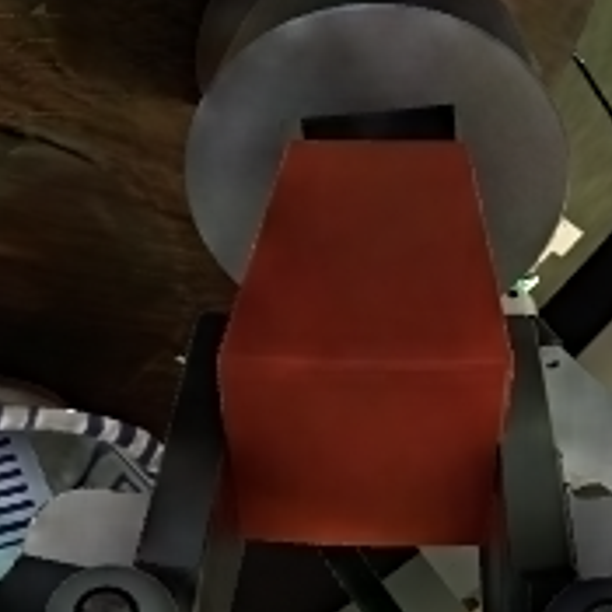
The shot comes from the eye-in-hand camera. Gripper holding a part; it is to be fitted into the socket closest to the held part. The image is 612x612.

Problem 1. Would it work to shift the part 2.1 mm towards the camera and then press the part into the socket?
Not yet. That move goes the wrong way. Swing the part's back end 4.8° away from the camera, pivoting on its leading end. Roll it 6.4° counterclockwise, as seen from its back end. Shift the part 2.1 mm away from the camera. Then slide it straight in.
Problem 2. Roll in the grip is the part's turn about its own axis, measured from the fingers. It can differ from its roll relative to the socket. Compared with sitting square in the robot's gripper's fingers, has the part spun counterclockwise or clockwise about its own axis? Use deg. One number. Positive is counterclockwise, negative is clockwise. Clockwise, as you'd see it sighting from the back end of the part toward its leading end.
+0.2
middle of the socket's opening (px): (376, 190)
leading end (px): (376, 218)
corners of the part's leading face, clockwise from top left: (287, 136), (468, 138), (459, 291), (291, 288)
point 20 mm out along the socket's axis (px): (374, 251)
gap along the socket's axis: 13.2 mm
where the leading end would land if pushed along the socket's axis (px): (377, 180)
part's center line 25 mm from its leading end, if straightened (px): (373, 310)
